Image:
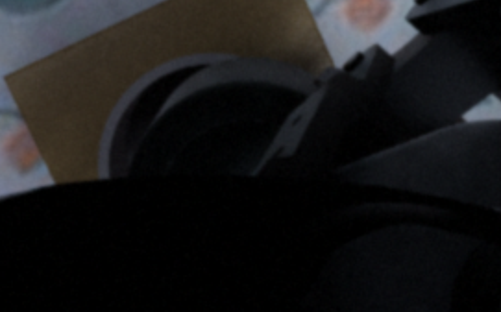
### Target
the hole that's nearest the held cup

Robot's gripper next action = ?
Tilt the held cup's rear end 5° to the right and 5° away from the viewer, pivoting on its leading end. Shift the held cup 1.5 cm to the left and 0.3 cm away from the viewer. Then guide it straight in.
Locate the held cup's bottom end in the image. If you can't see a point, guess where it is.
(252, 164)
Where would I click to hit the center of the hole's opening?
(212, 168)
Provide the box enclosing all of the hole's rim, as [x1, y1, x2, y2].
[108, 64, 318, 269]
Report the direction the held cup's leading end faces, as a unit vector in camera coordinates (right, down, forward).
[0.14, 0.01, 0.99]
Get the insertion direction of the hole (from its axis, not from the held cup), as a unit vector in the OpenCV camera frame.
[0.06, -0.07, 1.00]
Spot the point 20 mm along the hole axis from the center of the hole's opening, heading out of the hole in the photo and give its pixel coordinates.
(210, 189)
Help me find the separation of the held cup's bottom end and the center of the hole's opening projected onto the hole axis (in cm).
0.5
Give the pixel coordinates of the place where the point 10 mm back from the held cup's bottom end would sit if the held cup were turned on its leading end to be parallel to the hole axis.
(254, 174)
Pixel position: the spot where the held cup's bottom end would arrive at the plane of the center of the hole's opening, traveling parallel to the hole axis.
(251, 159)
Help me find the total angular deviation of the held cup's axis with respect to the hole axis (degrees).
7
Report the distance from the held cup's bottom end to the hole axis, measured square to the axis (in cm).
1.5
